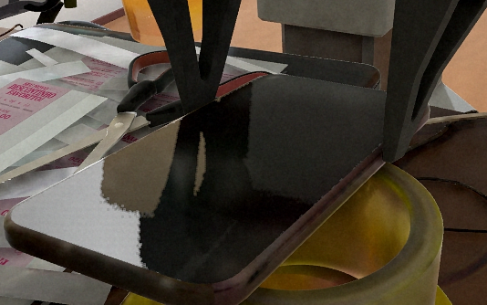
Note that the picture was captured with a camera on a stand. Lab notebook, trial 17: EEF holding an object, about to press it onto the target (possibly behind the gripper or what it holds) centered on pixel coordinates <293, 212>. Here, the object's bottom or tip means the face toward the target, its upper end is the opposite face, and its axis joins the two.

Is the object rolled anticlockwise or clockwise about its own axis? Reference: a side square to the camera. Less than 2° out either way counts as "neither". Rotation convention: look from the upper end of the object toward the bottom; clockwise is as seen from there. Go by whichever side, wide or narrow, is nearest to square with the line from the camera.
Clockwise
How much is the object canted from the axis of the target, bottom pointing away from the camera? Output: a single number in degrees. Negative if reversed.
-6.1
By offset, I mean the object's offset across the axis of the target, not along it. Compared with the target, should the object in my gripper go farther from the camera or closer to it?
It should go closer to the camera.
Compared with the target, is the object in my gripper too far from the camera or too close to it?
It's too far from the camera.
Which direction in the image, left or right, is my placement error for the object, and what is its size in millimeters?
Left, 12 mm
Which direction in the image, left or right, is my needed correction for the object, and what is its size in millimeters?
Right, 12 mm
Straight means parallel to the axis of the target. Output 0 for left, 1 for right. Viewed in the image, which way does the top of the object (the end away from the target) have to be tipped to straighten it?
0
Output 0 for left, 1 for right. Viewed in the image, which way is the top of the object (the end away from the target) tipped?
1
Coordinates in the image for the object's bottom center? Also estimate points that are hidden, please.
(255, 167)
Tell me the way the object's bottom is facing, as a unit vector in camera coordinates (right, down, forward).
[0.00, 0.93, 0.37]
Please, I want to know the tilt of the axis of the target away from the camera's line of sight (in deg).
54.1°
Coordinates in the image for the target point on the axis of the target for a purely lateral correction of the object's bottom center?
(292, 187)
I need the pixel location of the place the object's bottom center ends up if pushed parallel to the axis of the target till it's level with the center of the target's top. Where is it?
(256, 191)
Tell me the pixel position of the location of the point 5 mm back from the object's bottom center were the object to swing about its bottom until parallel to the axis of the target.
(254, 155)
